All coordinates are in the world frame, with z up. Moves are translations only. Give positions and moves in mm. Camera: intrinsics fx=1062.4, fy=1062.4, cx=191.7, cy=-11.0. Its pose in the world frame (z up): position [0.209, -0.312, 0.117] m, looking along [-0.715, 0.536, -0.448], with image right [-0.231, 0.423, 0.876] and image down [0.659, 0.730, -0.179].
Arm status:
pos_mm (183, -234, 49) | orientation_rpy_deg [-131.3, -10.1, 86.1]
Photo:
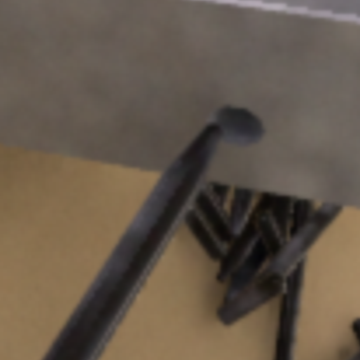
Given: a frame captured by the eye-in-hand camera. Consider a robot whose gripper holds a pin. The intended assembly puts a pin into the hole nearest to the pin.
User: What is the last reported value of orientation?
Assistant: [-131.3, -10.1, 86.1]

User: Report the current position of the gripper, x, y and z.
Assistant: (183, -234, 49)

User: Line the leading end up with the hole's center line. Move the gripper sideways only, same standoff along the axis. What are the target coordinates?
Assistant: (183, -232, 50)
